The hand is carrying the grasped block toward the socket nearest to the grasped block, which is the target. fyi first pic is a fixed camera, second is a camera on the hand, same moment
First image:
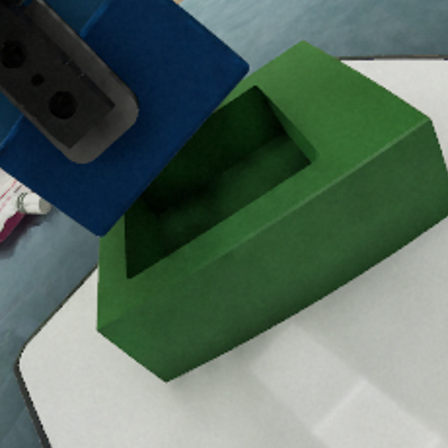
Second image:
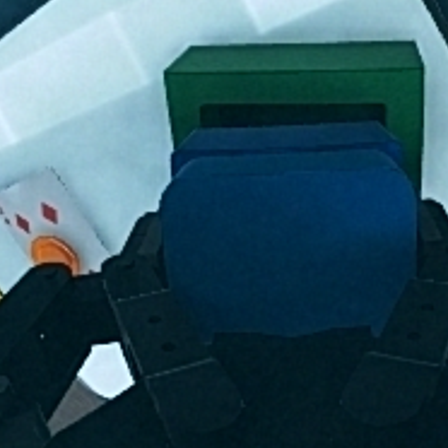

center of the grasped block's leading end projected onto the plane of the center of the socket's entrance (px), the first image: [201, 167]
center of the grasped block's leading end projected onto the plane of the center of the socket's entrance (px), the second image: [296, 187]
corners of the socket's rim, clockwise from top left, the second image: [198, 104], [387, 102], [384, 257], [218, 253]
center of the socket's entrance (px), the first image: [201, 167]
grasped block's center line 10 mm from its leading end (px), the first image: [146, 108]
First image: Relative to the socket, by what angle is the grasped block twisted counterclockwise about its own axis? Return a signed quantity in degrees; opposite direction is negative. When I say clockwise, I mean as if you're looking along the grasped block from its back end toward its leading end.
0
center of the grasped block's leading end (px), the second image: [290, 214]
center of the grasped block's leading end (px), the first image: [170, 127]
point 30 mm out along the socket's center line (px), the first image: [148, 101]
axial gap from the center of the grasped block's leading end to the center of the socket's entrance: 18 mm
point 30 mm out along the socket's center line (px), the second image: [285, 233]
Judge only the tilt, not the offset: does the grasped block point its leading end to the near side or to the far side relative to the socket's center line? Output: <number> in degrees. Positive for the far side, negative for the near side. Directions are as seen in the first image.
-10
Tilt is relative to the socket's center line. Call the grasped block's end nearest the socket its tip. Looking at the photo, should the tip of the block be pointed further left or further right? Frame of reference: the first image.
It should be pointed further left.
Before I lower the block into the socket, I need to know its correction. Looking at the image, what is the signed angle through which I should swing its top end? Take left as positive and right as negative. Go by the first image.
-13°
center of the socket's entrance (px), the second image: [295, 187]
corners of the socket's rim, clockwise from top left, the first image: [122, 176], [255, 84], [322, 156], [126, 281]
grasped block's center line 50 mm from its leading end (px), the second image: [291, 275]
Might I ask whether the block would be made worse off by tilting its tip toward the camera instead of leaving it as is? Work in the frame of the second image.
No
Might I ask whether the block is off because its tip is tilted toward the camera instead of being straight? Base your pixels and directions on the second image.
No
